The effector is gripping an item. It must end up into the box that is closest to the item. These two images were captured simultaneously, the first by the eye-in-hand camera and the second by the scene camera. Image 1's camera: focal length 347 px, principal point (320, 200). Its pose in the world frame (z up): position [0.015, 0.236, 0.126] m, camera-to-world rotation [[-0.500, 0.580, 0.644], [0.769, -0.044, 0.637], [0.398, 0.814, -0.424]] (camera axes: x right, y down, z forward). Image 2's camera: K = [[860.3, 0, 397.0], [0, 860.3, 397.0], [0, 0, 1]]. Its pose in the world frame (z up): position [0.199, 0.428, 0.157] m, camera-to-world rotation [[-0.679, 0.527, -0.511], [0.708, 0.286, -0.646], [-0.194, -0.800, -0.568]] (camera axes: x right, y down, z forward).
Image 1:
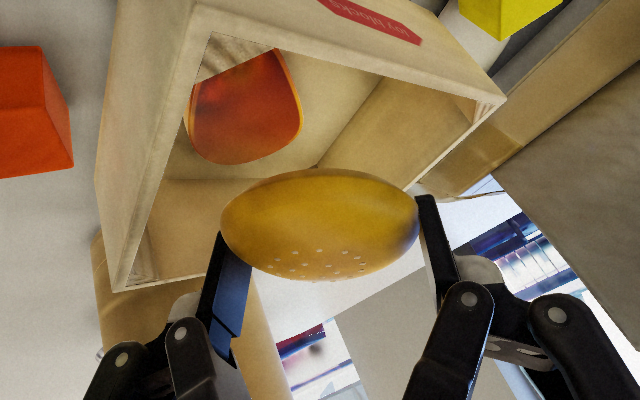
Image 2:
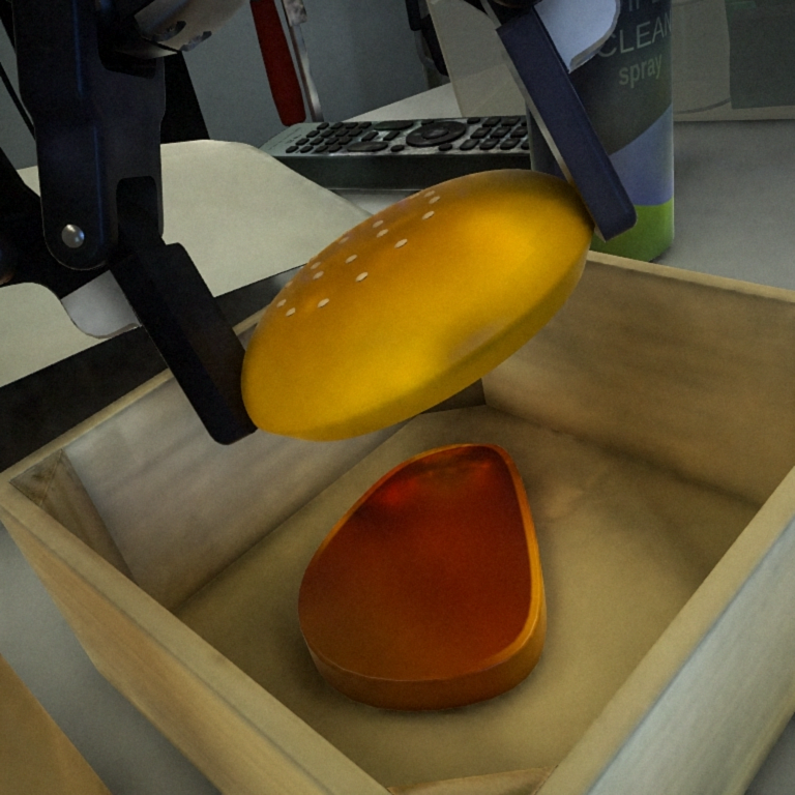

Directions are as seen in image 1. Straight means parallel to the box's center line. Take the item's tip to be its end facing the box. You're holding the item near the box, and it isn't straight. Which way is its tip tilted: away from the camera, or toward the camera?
away

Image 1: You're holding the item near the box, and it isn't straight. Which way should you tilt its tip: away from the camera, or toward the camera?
toward

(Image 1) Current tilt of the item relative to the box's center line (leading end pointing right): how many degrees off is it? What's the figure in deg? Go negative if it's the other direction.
20

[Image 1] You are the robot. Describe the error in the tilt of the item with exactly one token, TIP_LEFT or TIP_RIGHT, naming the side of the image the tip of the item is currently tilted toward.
TIP_RIGHT

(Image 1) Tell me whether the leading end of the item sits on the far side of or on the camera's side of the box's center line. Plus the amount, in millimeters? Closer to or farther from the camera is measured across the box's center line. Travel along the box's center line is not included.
6.7 mm to the camera's side
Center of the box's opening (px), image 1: (309, 196)
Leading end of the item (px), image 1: (320, 217)
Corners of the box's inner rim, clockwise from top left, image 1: (211, 23), (494, 105), (338, 248), (124, 287)
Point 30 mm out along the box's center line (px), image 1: (339, 259)
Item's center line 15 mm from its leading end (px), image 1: (322, 253)
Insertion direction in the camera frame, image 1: [-0.40, -0.81, 0.42]
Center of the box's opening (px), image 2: (433, 407)
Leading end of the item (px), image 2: (422, 328)
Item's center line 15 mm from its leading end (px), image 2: (381, 262)
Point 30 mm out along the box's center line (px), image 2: (403, 268)
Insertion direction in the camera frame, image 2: [0.19, 0.80, 0.57]
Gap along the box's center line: 13.7 mm
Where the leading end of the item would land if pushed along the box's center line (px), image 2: (434, 386)
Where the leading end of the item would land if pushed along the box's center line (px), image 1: (306, 189)

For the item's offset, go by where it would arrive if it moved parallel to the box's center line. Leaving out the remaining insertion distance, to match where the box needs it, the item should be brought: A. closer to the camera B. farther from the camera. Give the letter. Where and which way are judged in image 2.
A

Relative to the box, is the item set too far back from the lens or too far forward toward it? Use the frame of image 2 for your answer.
Too far back from the lens, 6.6 mm.
